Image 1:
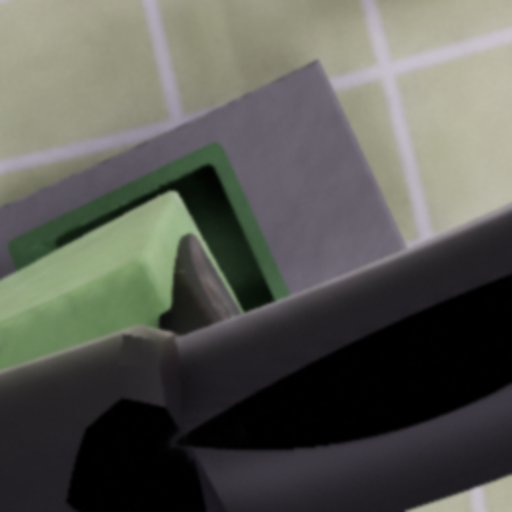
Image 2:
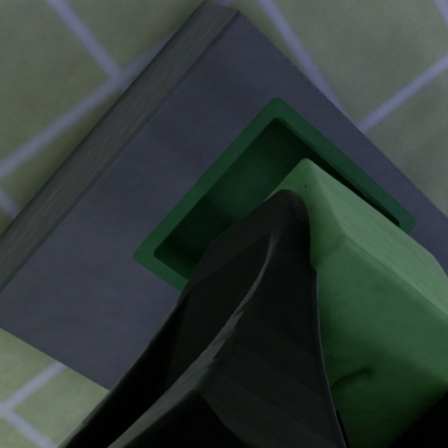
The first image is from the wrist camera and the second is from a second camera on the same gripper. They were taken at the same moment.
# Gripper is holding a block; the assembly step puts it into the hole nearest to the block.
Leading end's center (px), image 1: (131, 324)
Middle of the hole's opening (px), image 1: (156, 301)
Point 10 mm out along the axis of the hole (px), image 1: (146, 310)
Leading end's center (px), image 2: (314, 273)
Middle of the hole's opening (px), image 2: (284, 238)
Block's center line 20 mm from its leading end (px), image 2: (335, 325)
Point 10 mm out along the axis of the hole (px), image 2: (297, 253)
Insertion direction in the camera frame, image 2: [-0.37, -0.35, 0.86]
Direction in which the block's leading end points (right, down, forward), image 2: [-0.22, -0.43, 0.87]
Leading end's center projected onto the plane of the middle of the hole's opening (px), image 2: (282, 237)
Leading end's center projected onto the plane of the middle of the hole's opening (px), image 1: (154, 302)

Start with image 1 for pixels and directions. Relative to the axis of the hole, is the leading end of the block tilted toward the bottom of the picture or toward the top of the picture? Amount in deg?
9.4° up

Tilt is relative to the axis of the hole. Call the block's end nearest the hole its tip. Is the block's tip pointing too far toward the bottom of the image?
No

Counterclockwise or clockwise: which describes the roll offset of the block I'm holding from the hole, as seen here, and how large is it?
Counterclockwise, 2.8°.

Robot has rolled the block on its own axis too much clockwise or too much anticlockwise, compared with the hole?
anticlockwise

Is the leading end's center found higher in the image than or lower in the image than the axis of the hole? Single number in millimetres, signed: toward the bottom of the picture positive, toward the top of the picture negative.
0.2

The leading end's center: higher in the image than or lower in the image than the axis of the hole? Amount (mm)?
0.2 mm lower
